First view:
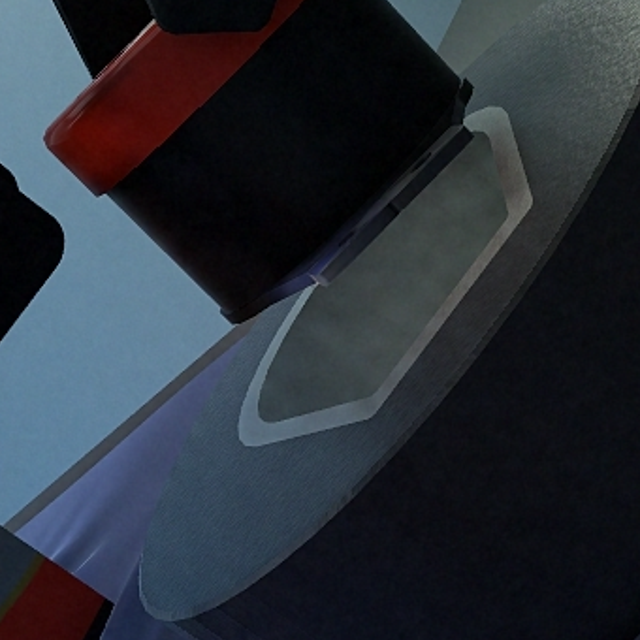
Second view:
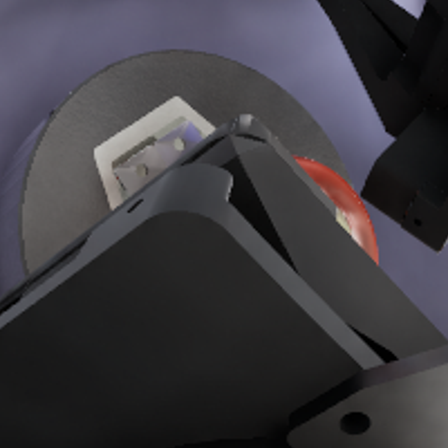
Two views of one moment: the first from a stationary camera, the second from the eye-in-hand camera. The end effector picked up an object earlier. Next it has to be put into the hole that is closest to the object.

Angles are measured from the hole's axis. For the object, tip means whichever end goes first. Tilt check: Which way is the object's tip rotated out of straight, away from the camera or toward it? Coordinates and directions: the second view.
The tip is rotated 6° away from the camera.

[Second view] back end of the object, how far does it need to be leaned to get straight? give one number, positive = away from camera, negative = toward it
+6°

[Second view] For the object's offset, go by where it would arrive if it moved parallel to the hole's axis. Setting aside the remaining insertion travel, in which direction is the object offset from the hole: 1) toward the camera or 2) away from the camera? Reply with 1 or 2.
1

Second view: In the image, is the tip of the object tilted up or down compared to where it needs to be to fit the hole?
up

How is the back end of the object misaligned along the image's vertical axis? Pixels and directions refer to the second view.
Tilted down

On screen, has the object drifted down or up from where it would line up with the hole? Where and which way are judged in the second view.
Down
